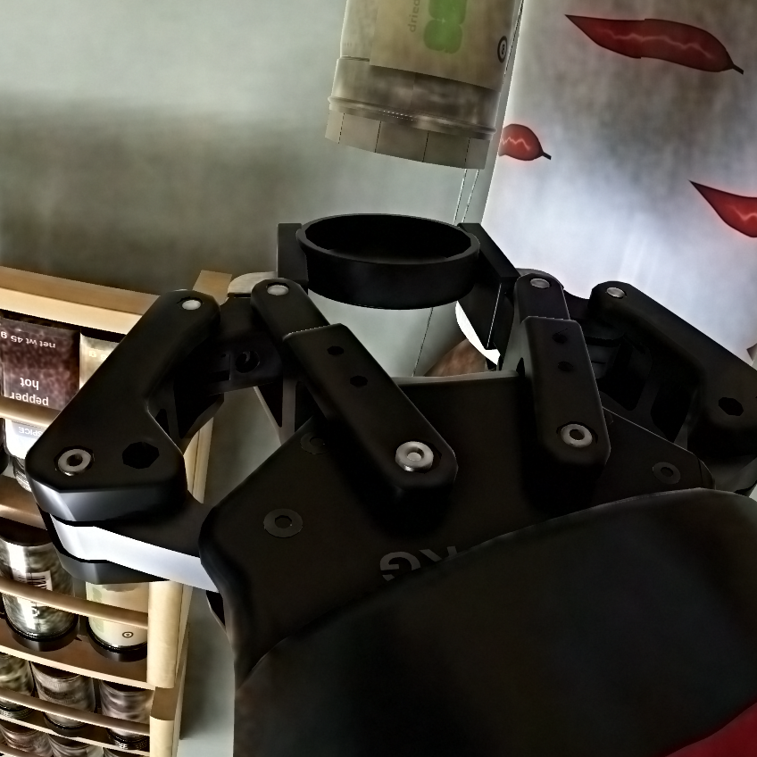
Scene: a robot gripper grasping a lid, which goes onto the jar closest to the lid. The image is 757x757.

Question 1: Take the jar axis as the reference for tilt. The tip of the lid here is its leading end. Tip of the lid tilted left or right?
Left
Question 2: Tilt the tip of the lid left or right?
Right
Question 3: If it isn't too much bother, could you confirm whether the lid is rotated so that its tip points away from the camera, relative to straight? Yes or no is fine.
No
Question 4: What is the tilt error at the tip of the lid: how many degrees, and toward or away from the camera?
3° toward the camera
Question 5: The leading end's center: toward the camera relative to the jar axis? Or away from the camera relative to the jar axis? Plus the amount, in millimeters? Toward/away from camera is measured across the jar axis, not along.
Unclear from this view: probably between 10.0 mm toward and 4.0 mm away. I'd look again from closer, or from another side.
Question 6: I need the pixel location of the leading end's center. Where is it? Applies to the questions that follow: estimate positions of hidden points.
(388, 235)
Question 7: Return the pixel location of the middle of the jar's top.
(405, 151)
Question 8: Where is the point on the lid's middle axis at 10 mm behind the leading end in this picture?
(385, 269)
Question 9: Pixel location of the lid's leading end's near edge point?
(382, 263)
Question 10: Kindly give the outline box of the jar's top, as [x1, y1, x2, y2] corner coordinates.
[326, 135, 484, 169]
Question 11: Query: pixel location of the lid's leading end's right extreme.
(479, 241)
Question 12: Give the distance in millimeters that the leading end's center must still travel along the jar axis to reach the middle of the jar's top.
23.1 mm
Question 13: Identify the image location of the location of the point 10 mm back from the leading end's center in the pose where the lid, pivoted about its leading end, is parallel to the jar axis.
(381, 269)
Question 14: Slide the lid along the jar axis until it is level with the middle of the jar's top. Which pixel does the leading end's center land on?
(404, 151)
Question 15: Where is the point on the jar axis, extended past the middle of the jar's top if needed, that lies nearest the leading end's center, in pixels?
(389, 233)
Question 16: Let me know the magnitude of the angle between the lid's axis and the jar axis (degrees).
8°
